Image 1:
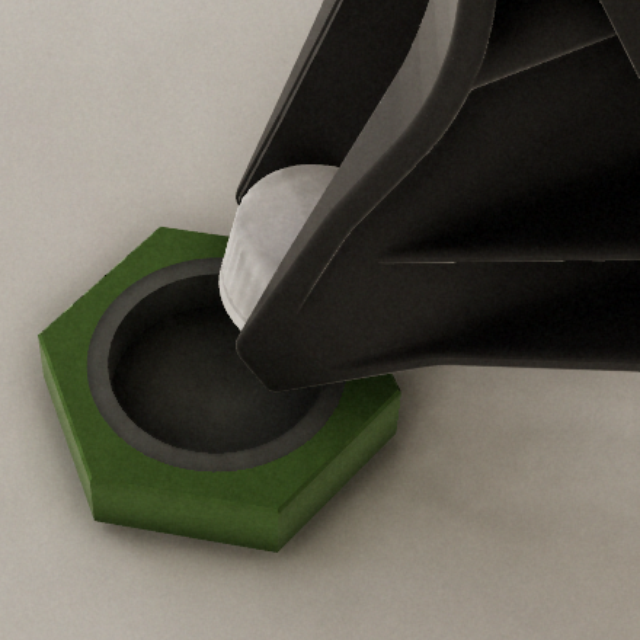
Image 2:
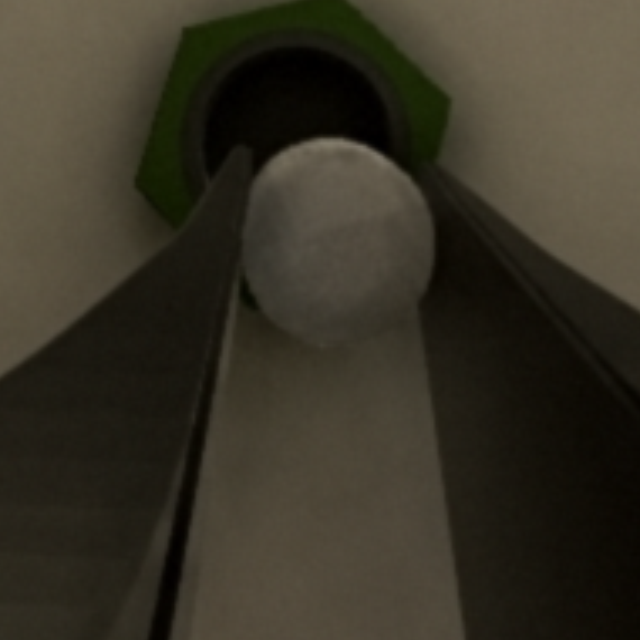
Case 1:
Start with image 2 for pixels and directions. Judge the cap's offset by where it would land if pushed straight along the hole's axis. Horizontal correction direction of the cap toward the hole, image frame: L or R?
L

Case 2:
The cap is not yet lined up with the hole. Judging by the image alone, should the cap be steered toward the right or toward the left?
Toward the left

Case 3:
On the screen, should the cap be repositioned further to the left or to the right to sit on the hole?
It should be repositioned further to the left.

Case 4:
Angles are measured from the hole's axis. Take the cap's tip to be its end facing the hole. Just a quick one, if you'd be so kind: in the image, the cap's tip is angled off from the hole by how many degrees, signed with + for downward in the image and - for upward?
-11°

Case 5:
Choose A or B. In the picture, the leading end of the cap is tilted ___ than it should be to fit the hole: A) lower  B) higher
B

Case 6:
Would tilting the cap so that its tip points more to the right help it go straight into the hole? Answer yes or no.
yes

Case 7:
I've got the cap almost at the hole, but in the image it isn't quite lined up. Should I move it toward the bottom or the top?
top

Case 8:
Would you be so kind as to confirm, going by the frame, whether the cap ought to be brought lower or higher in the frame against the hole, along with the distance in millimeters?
Higher, 14.8 mm
